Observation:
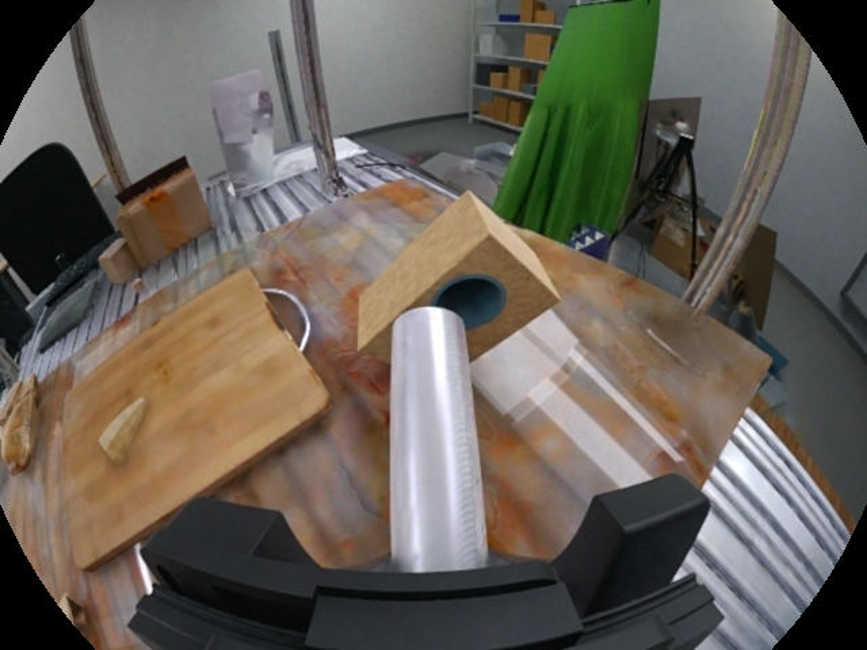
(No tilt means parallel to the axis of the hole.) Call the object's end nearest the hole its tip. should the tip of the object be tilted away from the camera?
yes

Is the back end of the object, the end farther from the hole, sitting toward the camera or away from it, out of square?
Away from it

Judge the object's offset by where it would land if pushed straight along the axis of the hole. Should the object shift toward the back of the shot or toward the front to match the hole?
Toward the back

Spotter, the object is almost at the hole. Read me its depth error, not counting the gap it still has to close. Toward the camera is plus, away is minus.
+5.2 mm

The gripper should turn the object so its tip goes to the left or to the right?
So the tip goes to the left.

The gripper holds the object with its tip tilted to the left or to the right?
The tip is tilted to the right.

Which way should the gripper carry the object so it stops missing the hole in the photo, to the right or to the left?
It should carry it to the right.

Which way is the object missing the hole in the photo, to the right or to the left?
It's missing it to the left.
